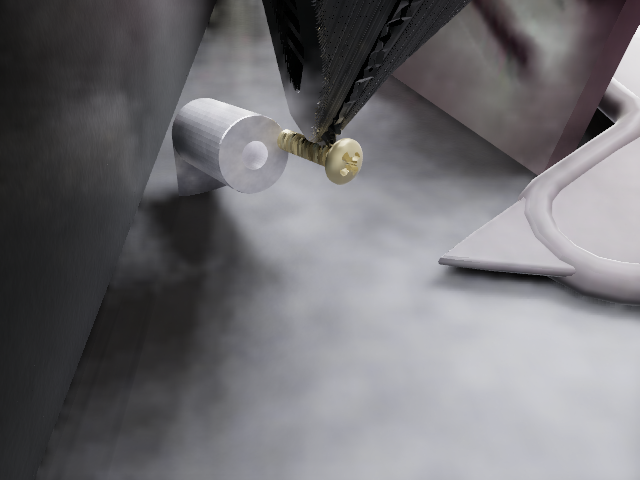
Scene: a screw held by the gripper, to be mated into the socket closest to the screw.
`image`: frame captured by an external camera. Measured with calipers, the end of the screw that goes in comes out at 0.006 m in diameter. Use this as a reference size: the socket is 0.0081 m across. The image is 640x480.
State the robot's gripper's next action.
Tilt the screw's back end 5.9° toward the camera, pivoting on its leading end. Shift the screw 7.3 mm down in the image and 7.3 mm toward the camera. Then slide it straight in.

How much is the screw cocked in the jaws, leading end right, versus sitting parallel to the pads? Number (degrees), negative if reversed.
-14.5

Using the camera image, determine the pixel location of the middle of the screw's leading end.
[285, 139]

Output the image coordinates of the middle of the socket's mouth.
[255, 155]

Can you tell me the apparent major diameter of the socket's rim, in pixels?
29 px

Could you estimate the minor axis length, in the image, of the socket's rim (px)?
25 px

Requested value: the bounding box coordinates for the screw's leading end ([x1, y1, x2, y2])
[277, 129, 294, 150]

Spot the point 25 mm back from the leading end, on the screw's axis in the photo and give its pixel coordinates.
[344, 161]

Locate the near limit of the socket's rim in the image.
[242, 150]

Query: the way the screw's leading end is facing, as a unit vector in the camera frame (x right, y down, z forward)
[-0.64, -0.35, 0.69]

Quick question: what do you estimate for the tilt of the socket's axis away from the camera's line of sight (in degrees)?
30.7°

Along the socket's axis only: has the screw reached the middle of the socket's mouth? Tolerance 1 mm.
yes

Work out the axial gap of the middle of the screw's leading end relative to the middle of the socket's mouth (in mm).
0.4 mm

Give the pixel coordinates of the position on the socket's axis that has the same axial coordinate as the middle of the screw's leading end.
[255, 155]
